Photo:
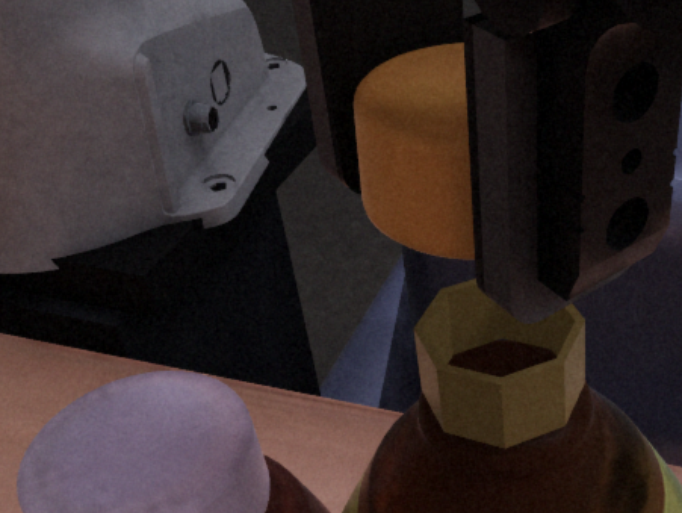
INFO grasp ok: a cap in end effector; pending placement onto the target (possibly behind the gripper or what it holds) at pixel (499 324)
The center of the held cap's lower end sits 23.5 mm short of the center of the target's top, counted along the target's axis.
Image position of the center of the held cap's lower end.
(478, 197)
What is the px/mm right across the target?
6.7
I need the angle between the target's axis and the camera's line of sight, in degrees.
49°
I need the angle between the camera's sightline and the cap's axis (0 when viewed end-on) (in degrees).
58°
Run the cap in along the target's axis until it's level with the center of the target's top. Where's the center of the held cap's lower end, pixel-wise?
(488, 329)
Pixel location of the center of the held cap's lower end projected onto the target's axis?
(491, 193)
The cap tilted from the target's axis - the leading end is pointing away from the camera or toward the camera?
Toward
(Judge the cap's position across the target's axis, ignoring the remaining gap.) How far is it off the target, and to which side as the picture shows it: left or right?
1.7 mm to the left
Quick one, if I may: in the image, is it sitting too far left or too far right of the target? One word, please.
left
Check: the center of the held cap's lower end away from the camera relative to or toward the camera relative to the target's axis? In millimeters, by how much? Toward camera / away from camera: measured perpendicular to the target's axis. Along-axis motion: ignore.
Toward, 0.9 mm
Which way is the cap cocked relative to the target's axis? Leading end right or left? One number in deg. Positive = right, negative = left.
-2
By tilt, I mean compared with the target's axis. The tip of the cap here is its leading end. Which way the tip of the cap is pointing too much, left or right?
It points too much to the left.
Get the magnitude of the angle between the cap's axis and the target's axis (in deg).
3°
